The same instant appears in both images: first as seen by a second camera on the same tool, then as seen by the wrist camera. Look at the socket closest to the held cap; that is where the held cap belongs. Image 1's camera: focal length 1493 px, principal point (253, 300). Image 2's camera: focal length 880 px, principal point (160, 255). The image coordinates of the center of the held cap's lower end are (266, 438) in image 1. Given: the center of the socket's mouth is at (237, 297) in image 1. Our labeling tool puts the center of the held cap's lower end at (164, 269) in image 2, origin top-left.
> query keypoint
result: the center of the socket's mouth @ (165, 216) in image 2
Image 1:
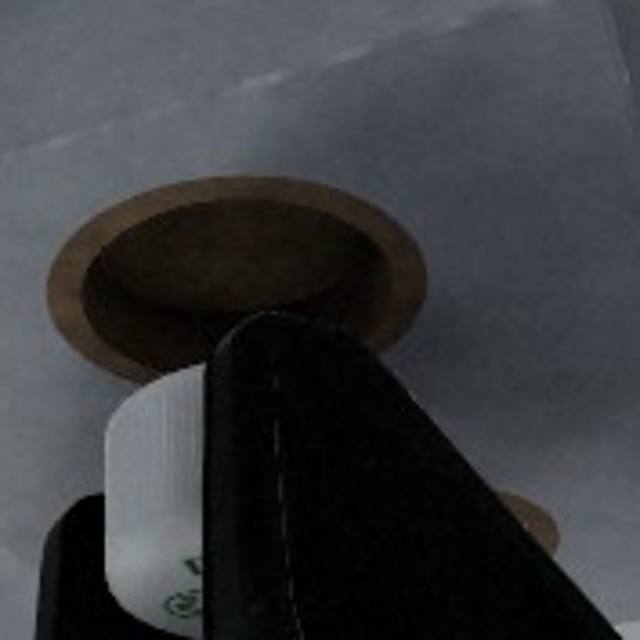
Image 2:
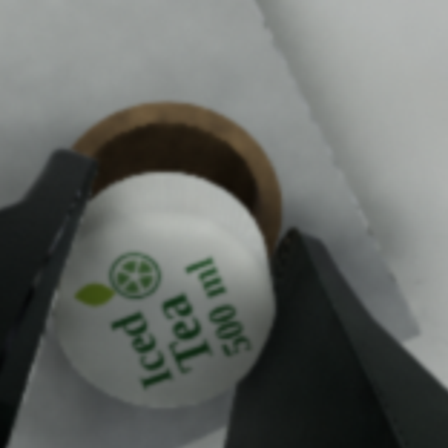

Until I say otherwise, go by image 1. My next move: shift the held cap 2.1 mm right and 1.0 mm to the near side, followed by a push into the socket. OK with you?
No. That move goes the wrong way. Move the held cap 2.1 mm left and 1.0 mm to the near side. Then push it straight in.
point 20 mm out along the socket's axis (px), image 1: (245, 473)
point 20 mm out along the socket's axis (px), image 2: (169, 267)
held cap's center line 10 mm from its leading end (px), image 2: (163, 299)
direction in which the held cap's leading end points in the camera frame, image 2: [0.01, -0.40, 0.92]
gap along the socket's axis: 15.8 mm
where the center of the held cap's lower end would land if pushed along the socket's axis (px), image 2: (162, 229)
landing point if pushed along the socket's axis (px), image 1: (259, 302)
